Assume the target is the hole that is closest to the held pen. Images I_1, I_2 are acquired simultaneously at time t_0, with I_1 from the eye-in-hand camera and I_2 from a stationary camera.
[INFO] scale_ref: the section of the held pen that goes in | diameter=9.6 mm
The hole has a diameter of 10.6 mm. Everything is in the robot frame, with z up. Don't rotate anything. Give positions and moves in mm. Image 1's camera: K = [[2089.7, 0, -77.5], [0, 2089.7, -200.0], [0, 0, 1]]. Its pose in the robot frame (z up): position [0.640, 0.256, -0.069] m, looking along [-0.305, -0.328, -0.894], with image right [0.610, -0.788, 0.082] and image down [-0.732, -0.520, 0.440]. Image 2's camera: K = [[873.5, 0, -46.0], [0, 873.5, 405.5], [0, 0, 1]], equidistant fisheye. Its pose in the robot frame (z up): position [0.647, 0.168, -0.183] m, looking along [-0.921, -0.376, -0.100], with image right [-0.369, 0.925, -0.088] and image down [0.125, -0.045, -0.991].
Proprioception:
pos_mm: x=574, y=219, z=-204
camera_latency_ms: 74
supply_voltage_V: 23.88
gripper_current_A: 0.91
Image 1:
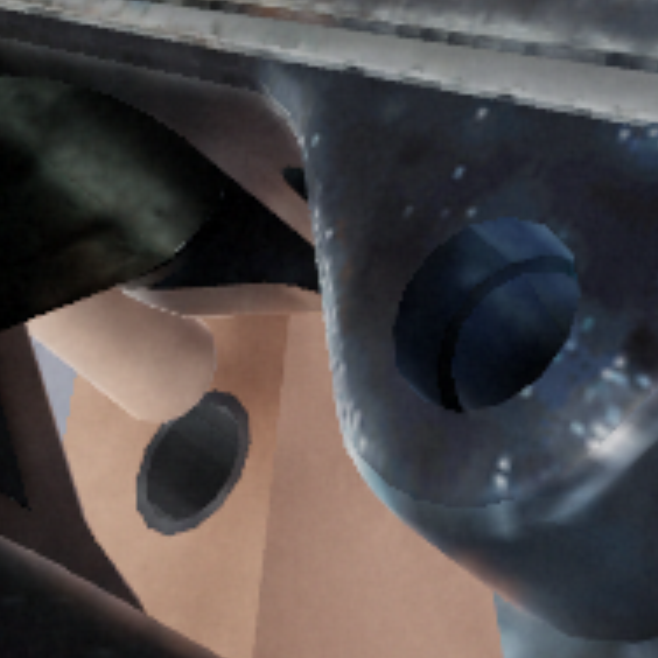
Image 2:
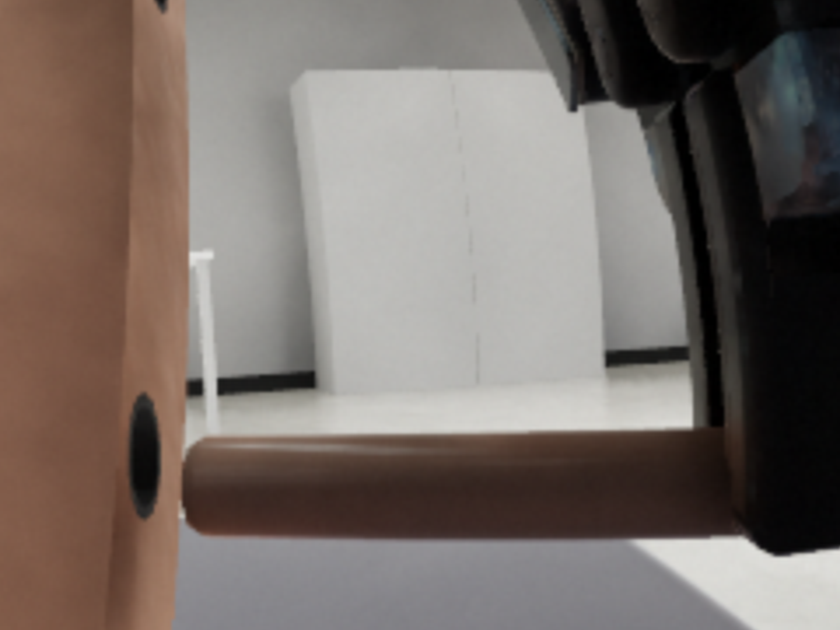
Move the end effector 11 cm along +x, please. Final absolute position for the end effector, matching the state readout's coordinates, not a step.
x=684, y=219, z=-204
